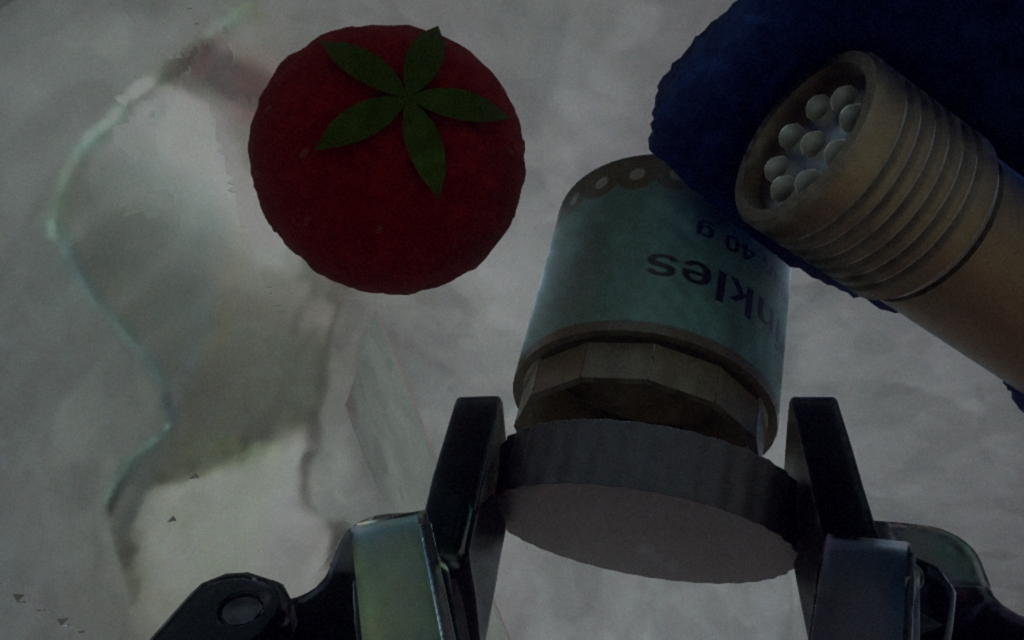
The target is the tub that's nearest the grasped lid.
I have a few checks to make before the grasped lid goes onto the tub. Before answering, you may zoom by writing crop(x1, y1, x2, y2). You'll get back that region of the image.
crop(370, 110, 900, 640)
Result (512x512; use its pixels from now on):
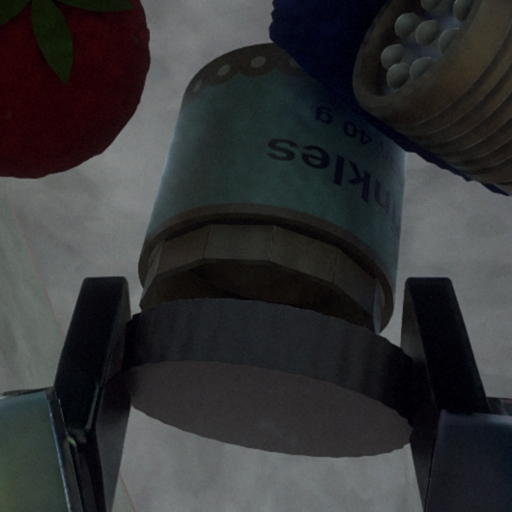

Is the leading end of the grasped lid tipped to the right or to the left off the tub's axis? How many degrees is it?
0.9° left

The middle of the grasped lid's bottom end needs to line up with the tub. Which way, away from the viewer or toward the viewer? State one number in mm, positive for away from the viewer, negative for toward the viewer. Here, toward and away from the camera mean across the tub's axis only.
7.1

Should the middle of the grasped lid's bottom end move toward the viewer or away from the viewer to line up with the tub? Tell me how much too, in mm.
7.1 mm away

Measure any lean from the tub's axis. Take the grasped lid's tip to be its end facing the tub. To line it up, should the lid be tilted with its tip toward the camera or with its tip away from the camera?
Tilt it 10.3° with its tip away from the camera.
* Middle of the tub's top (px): [256, 328]
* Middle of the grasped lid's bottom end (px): [268, 356]
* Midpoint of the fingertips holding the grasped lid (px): [264, 315]
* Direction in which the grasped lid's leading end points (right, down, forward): [0.20, -0.88, 0.44]
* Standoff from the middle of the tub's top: 9.1 mm
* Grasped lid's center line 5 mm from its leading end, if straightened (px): [264, 383]
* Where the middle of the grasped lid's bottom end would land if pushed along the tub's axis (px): [276, 310]
